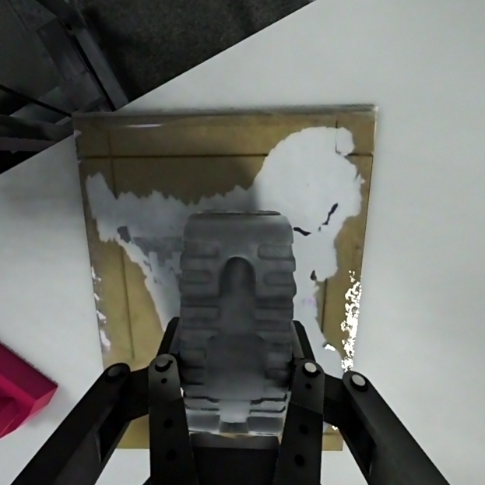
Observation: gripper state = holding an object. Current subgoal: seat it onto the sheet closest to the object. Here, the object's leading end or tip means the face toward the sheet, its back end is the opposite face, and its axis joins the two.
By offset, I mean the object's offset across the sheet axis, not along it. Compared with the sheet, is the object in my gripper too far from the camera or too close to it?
It's too close to the camera.
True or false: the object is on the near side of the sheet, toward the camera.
True
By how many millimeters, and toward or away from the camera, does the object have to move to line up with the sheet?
13 mm away from the camera.
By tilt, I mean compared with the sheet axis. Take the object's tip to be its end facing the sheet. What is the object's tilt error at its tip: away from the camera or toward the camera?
The tip is off by 4° toward the camera.
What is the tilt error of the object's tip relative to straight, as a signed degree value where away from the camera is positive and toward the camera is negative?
-4°
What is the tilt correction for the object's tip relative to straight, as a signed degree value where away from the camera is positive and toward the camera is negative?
+4°
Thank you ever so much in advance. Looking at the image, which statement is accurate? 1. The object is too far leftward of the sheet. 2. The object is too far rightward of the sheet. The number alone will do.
2
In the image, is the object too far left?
No
